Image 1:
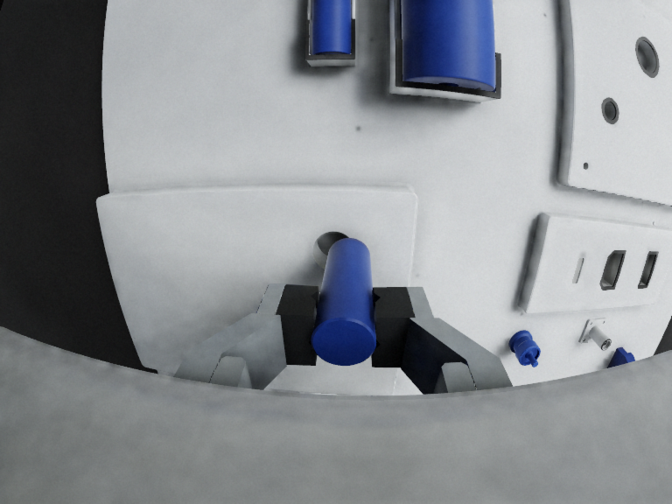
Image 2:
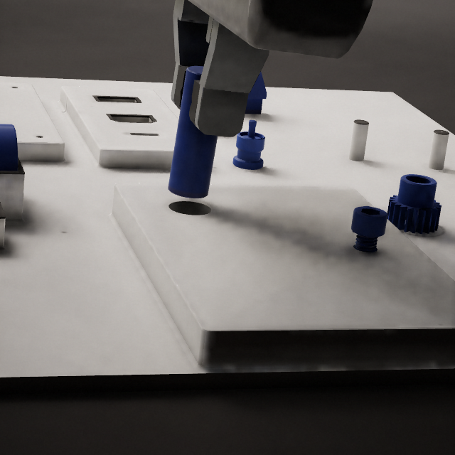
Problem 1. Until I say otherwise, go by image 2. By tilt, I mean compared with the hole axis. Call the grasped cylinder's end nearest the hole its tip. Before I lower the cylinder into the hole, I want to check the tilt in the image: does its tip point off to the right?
No
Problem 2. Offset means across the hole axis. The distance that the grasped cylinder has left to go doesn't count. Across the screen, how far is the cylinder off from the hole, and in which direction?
1.5 mm to the left
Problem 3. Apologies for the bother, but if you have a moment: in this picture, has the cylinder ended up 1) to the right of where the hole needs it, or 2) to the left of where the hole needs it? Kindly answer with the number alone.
2
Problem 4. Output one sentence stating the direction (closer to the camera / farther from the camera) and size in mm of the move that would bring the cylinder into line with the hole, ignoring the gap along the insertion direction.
Move it 6.0 mm closer to the camera.
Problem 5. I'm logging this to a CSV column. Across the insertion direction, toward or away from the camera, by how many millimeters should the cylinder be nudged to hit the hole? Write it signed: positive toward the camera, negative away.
6.0
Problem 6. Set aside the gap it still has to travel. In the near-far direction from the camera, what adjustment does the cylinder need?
Move it nearer the camera.
